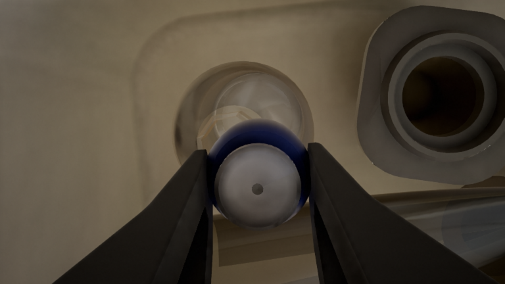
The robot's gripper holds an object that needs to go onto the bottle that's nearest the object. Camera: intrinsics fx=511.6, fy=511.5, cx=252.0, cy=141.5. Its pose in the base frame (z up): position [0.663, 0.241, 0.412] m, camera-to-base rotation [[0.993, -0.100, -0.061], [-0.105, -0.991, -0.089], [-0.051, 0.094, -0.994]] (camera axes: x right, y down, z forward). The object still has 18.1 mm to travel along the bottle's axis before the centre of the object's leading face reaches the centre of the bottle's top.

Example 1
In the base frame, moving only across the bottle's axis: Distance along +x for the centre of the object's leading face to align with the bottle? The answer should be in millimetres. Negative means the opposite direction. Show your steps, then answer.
Move right ≈ -9.3 mm, along [0.99, -0.11, 0.00]
Move toward the bottom of the picture ≈ -3.8 mm, along [-0.11, -0.99, 0.00]
x: -9.3 × 0.99 + -3.8 × -0.11 = -8.8 mm
Answer: -8.8

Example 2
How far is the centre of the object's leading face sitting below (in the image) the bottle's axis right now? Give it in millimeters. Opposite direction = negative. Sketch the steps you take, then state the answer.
Leading end at (259, 167), bottle at (230, 146)
Gap along the axis ≈ 18.1 mm
Pushed straight on, it lands at (261, 158)
Its miss has a component of 12.5 px toward the bottom of the picture
Scale that way ≈ 3.28 px/mm
Offset = 12.5 / 3.28 = 3.8 mm
Answer: 3.8

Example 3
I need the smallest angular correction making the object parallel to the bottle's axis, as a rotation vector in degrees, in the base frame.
[-1, -2, 0]

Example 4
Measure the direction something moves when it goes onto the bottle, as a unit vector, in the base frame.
[0.00, 0.00, -1.00]

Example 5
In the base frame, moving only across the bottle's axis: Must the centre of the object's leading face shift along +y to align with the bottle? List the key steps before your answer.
Move right ≈ -9.3 mm, along [0.99, -0.11, 0.00]
Move toward the bottom of the picture ≈ -3.8 mm, along [-0.11, -0.99, 0.00]
y: -9.3 × -0.11 + -3.8 × -0.99 = 4.8 mm
Answer: yes

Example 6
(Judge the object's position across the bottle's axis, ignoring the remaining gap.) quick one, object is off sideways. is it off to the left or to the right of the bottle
to the right

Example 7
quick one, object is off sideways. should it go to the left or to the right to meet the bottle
to the left
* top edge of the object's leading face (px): (259, 118)
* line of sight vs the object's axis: 9 degrees
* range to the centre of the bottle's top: 15.5 cm
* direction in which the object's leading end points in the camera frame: [0.02, -0.10, 0.99]
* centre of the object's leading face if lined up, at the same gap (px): (224, 153)
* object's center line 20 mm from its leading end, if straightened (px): (255, 180)
